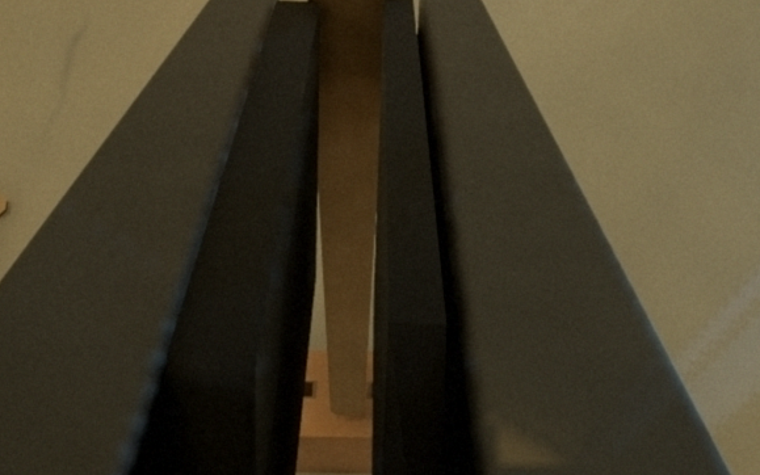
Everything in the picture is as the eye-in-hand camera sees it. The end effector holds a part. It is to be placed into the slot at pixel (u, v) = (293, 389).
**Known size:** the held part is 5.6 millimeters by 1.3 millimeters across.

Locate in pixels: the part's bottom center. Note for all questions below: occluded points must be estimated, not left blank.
(347, 412)
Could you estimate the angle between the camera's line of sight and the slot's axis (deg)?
16°
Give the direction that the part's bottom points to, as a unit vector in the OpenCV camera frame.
[-0.03, 0.54, 0.84]
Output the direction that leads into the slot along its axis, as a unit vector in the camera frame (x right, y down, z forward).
[-0.02, 0.56, 0.83]
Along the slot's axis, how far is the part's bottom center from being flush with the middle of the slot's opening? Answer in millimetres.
2.6 mm
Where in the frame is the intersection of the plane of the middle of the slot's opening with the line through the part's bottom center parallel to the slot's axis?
(347, 416)
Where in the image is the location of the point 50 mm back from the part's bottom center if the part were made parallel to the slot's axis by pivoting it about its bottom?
(343, 312)
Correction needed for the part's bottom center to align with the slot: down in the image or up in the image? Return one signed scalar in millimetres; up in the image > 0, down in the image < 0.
4.4
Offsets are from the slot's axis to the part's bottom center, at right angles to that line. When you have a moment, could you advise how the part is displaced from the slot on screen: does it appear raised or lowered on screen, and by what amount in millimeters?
Lowered, 4.4 mm
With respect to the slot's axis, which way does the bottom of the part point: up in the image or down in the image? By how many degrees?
Up, 1°
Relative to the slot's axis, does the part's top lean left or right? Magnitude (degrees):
Right, 1°
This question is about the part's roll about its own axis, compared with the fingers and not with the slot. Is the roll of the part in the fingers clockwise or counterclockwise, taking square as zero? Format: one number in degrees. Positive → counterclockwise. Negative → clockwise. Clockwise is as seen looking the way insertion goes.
-2
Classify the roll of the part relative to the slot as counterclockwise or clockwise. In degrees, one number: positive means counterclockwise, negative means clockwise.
-2
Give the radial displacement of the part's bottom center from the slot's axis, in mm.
10.5 mm
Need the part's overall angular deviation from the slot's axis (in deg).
1°
